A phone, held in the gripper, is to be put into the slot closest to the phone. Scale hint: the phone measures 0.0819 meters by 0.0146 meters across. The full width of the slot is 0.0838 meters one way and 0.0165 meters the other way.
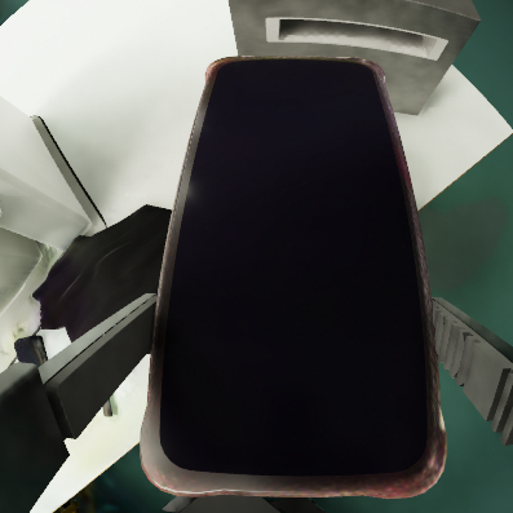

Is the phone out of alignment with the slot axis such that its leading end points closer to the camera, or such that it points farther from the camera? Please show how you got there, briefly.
If it were straight, the phone would be seen about 47° from end-on
It's seen about 30° from end-on
Its tail end leans 47 - 30 = 17° closer to the camera, so its leading end points farther from the camera
Answer: Farther
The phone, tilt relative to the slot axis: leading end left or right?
Left
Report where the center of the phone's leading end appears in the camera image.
[295, 64]
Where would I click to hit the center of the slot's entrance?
[358, 34]
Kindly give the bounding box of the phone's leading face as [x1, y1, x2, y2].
[220, 56, 369, 80]
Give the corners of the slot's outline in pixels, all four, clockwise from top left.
[277, 19], [438, 39], [427, 57], [278, 40]
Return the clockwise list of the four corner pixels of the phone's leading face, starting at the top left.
[220, 56], [369, 57], [365, 80], [224, 78]
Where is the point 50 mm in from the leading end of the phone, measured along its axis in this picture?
[295, 126]
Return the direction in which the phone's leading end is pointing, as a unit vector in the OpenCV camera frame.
[0.01, -0.96, 0.27]
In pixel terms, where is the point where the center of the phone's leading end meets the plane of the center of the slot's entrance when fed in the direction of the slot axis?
[295, 34]
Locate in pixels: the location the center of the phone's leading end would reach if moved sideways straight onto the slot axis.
[362, 65]
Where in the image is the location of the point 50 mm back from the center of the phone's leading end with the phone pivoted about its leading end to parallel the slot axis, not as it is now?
[294, 146]
